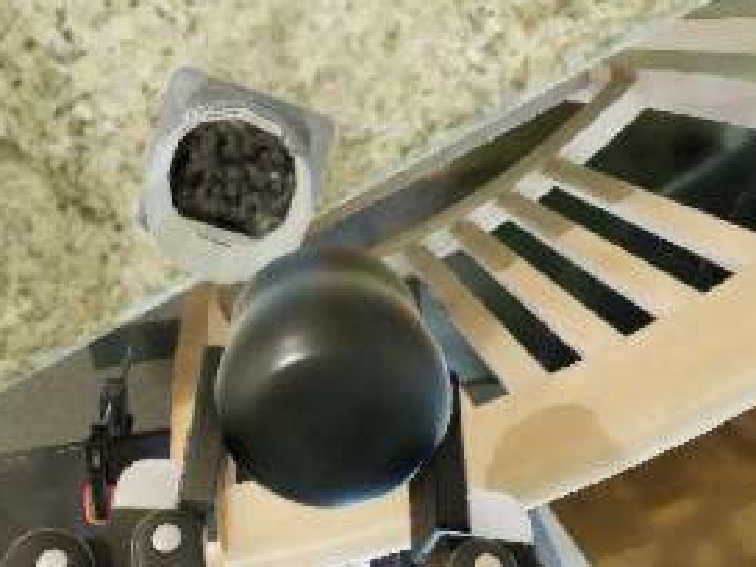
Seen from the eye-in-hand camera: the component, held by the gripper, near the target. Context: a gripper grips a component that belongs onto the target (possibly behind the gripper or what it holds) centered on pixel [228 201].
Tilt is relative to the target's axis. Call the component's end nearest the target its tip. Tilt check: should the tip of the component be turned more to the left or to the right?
left
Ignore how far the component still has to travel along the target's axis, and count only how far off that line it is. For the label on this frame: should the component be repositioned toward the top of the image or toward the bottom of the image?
Top
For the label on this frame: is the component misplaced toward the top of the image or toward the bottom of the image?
Bottom
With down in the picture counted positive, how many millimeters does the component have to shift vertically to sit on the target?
-31.2 mm
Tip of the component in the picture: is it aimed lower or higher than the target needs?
higher
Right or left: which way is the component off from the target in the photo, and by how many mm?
Right, 22.7 mm
